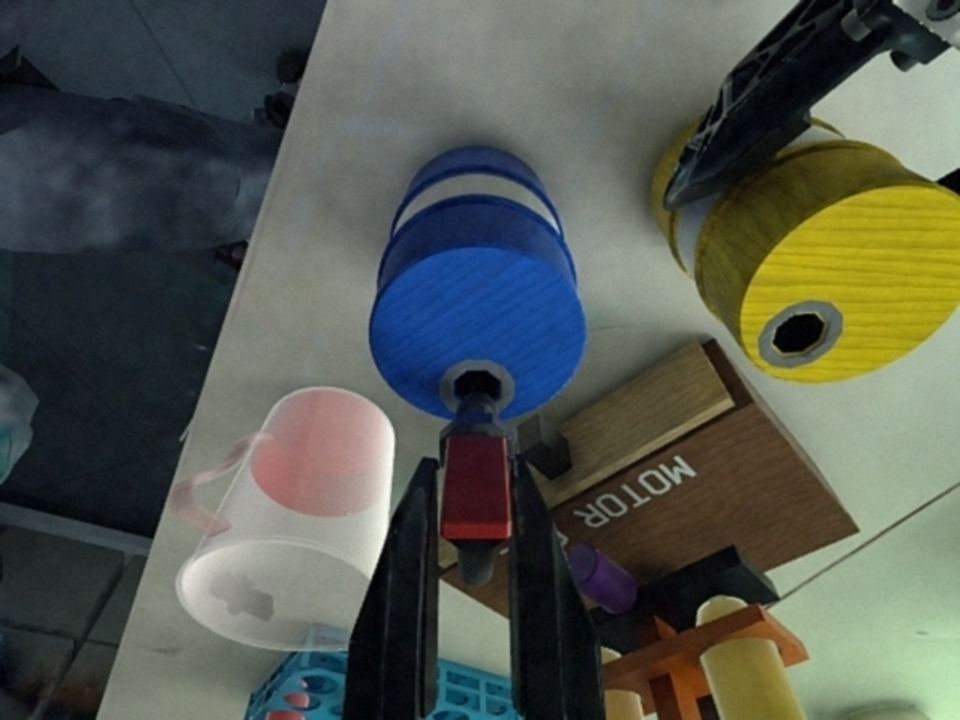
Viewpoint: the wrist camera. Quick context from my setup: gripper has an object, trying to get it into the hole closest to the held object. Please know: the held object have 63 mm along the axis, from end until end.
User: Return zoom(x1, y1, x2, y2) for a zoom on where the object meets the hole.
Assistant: zoom(400, 320, 590, 510)
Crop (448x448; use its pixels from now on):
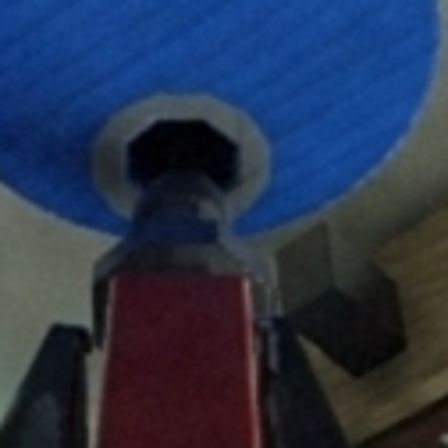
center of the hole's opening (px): [180, 165]
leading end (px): [182, 202]
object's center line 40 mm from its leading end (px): [179, 417]
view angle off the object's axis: 31°
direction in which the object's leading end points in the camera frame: [0.00, -0.45, 0.89]
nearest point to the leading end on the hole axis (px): [181, 179]
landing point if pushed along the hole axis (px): [182, 187]
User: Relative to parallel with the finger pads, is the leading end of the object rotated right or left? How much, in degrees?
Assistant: 0°
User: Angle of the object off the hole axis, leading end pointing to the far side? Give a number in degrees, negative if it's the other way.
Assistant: 10
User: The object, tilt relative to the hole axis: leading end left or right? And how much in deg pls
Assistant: right, 1°
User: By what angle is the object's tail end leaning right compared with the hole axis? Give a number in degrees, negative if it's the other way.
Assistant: -1
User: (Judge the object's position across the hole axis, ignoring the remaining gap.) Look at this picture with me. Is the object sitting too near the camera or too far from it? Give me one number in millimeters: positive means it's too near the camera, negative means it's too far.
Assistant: -4 mm
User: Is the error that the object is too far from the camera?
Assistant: Yes
